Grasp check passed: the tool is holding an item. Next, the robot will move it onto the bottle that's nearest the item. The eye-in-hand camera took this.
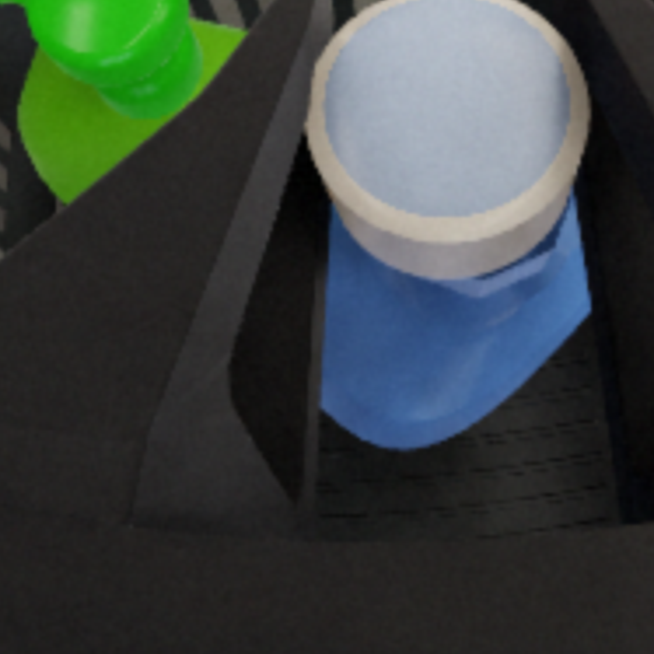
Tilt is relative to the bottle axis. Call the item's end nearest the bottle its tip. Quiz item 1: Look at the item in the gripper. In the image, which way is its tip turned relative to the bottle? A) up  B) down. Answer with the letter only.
B
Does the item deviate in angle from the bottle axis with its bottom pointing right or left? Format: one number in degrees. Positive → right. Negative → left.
1
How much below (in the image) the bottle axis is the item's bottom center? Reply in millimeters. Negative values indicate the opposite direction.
-2
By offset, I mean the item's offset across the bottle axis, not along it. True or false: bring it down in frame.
True
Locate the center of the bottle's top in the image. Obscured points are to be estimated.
(479, 186)
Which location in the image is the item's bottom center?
(450, 165)
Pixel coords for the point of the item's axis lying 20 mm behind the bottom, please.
(446, 106)
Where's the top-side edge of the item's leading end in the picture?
(448, 58)
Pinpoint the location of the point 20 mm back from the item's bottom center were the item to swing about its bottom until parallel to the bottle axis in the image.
(451, 115)
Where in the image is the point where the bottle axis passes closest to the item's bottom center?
(480, 180)
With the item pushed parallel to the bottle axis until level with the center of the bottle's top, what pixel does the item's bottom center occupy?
(450, 171)
